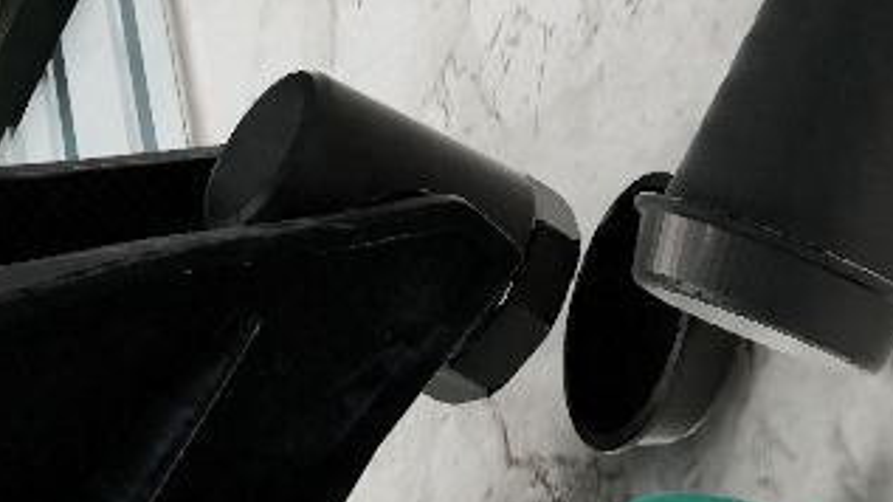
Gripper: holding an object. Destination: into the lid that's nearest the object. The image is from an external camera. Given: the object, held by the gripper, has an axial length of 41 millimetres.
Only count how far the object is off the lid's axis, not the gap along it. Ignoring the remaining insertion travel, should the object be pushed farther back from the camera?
No.
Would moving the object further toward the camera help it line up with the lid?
Yes
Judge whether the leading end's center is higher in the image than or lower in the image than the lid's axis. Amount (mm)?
Lower, 2.7 mm
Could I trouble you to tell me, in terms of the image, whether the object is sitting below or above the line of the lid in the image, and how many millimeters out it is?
Below, 2.7 mm
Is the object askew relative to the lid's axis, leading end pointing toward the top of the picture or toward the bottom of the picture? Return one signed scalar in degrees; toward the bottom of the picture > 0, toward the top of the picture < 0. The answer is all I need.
16.0
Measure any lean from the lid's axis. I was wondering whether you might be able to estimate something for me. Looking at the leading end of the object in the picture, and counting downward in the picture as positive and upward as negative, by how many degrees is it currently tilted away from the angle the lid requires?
+16.0°
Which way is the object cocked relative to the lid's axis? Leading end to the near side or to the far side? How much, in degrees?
Far side, 2.6°
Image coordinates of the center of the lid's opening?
[626, 310]
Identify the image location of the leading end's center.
[508, 303]
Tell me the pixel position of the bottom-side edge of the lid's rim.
[596, 434]
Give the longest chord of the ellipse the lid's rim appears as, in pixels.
251 px
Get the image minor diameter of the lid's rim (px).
106 px
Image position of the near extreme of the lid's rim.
[680, 323]
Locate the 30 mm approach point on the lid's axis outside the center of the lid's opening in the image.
[413, 258]
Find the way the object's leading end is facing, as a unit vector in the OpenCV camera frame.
[0.76, 0.46, 0.47]
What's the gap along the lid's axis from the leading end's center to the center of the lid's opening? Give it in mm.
8.1 mm
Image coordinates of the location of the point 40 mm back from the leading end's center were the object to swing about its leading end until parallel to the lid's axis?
[225, 234]
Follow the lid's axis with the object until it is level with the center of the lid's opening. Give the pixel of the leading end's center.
[563, 316]
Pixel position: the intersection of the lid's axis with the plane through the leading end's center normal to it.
[570, 296]
